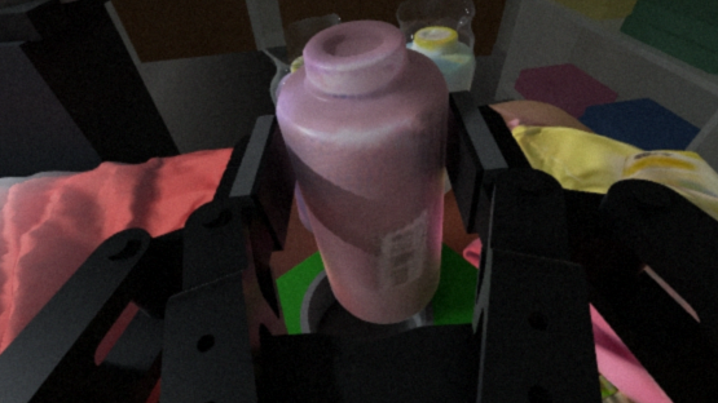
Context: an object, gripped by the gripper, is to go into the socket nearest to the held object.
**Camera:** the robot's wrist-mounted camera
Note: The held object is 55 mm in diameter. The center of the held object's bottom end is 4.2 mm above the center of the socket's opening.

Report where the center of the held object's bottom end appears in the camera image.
(384, 273)
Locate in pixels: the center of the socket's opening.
(366, 309)
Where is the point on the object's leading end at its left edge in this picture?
(333, 274)
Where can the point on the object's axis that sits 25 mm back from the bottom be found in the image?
(380, 246)
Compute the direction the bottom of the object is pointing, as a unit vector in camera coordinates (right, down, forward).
[0.13, 0.66, 0.74]
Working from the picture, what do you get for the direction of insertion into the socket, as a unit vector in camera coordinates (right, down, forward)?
[0.04, 0.71, 0.71]
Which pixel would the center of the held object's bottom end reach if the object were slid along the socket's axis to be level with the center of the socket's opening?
(383, 277)
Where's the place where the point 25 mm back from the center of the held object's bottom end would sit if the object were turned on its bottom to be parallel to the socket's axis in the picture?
(385, 243)
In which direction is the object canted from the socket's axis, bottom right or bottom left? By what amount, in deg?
5° right
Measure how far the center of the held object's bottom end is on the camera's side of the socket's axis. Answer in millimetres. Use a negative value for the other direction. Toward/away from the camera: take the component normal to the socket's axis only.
-17.9
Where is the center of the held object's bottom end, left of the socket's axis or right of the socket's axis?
right
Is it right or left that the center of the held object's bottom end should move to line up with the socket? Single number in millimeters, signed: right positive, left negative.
-8.6
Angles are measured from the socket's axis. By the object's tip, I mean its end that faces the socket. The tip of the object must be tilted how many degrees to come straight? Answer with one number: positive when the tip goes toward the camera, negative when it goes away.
+4°
